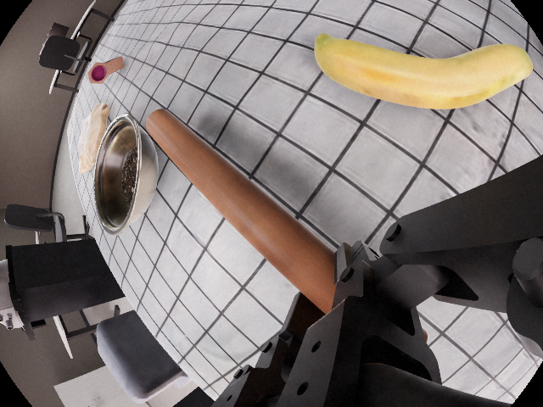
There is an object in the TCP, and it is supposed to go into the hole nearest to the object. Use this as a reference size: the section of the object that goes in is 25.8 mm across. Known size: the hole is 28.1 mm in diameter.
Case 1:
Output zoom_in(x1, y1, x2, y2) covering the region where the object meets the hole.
zoom_in(60, 20, 260, 220)
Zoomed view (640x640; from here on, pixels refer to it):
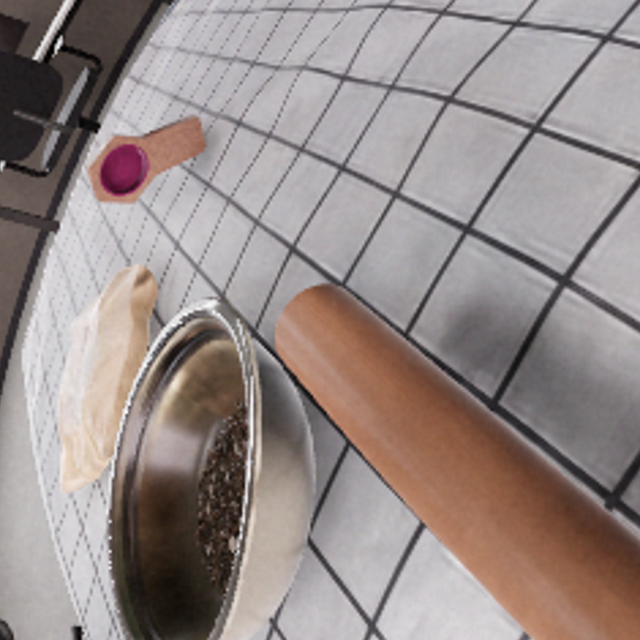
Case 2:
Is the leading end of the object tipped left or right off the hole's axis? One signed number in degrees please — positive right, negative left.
4
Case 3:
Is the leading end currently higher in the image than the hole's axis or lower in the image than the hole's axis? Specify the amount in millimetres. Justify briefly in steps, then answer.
Leading end at (316, 327), hole at (124, 170)
Gap along the axis ≈ 274.0 mm
Pushed straight in, it lands at (133, 187)
Its miss has a component of 19.7 px down in the image
Scale that way ≈ 1.55 px/mm
Offset = 19.7 / 1.55 = 12.7 mm
Answer: lower, 12.7 mm
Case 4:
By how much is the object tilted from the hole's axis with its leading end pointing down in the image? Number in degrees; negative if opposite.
-1
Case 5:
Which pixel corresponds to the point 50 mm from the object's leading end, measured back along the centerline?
(399, 408)
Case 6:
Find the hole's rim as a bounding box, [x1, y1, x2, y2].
[101, 146, 146, 194]
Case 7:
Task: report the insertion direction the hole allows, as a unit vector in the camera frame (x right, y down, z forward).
[-0.75, -0.56, 0.35]
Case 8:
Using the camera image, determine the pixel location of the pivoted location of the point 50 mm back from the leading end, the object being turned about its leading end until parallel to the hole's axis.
(410, 397)
